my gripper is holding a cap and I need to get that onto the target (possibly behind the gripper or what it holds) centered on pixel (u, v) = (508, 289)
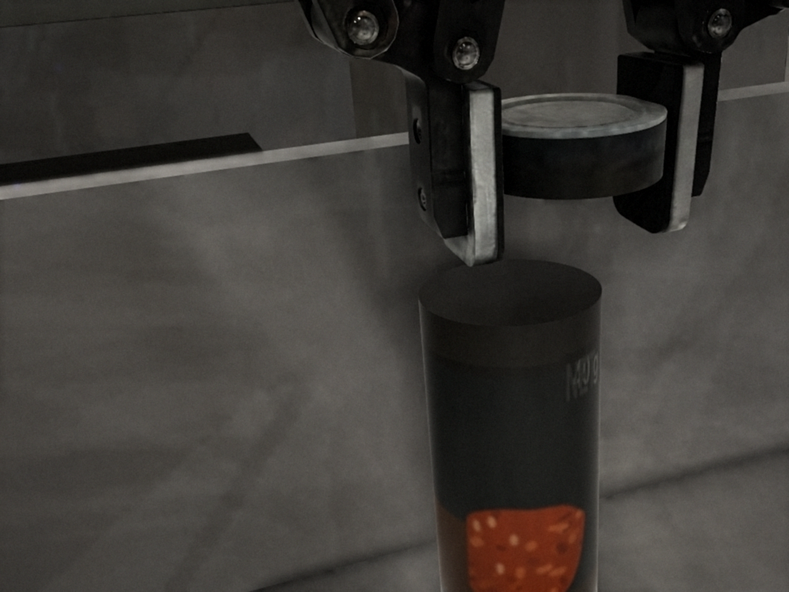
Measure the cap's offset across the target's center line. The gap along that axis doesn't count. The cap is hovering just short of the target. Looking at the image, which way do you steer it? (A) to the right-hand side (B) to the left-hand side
B
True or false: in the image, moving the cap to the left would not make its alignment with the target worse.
True
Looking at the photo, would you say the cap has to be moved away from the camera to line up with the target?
No
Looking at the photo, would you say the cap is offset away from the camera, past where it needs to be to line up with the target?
Yes
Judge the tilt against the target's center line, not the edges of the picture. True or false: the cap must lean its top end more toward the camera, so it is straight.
False
